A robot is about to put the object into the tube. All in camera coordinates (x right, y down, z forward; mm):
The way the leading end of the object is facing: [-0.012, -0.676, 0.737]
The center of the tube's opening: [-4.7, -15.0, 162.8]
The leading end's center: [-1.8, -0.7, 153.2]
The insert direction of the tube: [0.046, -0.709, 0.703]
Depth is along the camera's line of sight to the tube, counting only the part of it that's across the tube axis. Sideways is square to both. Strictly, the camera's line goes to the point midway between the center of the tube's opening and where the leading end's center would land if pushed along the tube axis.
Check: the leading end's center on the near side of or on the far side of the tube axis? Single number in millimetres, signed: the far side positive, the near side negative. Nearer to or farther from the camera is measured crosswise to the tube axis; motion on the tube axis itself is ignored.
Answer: 3.0

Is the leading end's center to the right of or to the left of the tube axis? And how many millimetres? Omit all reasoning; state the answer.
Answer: right, 4.0 mm

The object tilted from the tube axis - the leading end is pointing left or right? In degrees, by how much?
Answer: left, 3°

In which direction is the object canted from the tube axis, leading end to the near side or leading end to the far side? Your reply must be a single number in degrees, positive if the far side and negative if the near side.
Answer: 3
